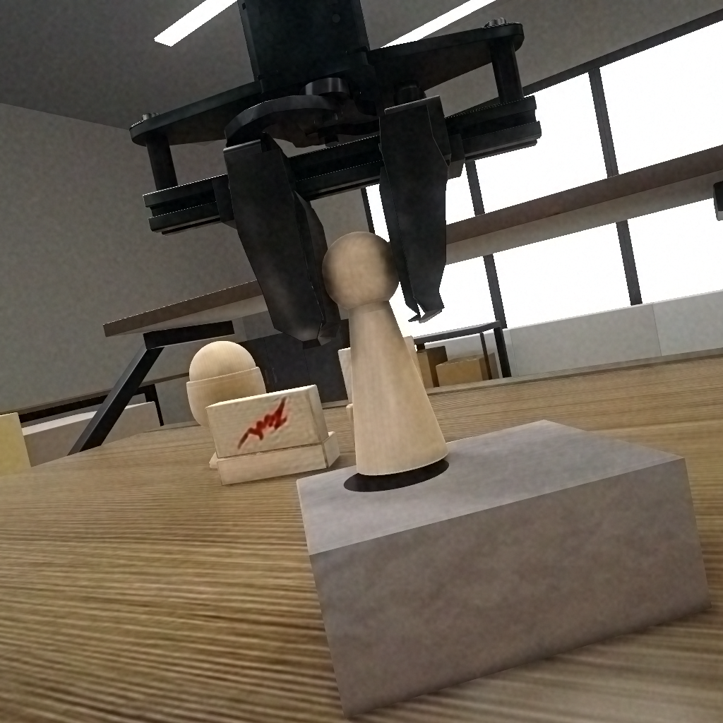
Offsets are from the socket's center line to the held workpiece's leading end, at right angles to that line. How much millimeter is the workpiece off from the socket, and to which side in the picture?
2.3 mm to the right
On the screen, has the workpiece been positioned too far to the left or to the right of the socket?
It has been positioned too far to the right.
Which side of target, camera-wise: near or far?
Far.
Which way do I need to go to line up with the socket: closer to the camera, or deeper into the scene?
Closer to the camera.
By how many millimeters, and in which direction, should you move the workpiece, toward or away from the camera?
8.5 mm toward the camera
